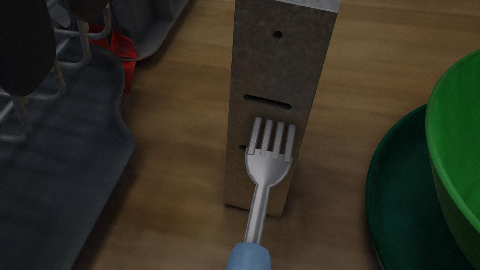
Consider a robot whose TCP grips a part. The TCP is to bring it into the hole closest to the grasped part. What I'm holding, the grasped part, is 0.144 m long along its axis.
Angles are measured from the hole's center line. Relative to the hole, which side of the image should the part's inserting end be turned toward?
Right

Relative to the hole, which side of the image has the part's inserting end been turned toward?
Left

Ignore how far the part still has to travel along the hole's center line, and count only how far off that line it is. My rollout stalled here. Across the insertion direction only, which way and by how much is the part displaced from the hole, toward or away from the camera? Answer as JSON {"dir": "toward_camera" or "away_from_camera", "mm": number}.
{"dir": "away_from_camera", "mm": 8.2}

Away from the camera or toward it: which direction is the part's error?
Away from the camera.

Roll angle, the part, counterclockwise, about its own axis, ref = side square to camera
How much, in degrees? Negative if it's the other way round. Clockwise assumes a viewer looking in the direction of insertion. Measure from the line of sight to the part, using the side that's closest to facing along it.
-2

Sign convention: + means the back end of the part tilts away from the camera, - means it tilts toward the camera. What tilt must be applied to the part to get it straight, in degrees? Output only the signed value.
-2
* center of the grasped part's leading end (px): (275, 121)
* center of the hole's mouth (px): (267, 101)
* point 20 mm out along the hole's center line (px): (255, 138)
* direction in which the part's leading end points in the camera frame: [0.19, -0.77, 0.60]
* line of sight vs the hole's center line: 45°
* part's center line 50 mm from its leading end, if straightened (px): (246, 224)
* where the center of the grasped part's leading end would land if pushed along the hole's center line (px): (276, 118)
